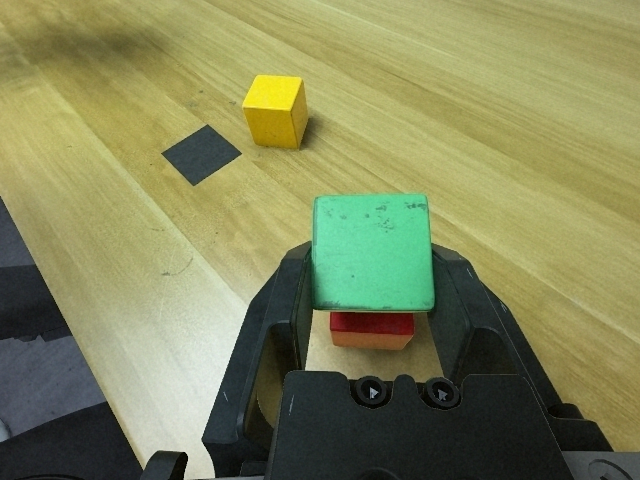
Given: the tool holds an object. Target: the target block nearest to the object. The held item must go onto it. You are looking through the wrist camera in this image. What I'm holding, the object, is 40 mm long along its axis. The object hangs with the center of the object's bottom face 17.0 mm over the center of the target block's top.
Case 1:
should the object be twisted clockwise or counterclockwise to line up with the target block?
clockwise

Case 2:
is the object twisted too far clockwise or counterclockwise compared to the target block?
counterclockwise

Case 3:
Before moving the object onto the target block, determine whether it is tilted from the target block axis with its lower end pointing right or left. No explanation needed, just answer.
Left

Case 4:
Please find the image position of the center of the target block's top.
(371, 291)

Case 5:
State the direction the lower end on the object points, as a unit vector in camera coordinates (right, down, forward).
[0.10, 0.24, 0.97]

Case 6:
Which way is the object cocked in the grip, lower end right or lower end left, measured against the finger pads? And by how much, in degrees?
1° right

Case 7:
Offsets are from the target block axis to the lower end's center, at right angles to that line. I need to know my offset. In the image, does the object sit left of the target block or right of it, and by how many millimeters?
Left of it, 4.5 mm

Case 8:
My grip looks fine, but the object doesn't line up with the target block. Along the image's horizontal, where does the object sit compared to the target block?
To the left of it.

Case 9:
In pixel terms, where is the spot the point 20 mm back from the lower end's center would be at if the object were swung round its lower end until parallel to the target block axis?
(367, 247)

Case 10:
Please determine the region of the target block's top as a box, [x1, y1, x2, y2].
[328, 254, 416, 334]

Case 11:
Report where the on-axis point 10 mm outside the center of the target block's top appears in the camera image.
(372, 284)

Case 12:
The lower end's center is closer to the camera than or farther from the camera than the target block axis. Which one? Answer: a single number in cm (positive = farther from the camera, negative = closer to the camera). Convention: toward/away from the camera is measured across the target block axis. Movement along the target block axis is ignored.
0.48

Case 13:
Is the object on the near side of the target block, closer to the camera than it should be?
No

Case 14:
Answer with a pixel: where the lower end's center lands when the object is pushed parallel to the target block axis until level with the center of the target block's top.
(363, 281)

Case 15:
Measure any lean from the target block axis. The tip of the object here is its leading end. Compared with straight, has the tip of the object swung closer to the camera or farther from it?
farther

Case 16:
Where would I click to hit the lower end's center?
(365, 267)

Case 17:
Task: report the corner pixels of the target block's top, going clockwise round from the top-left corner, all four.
(332, 254), (409, 256), (416, 334), (328, 330)

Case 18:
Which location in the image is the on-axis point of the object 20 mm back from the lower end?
(367, 259)
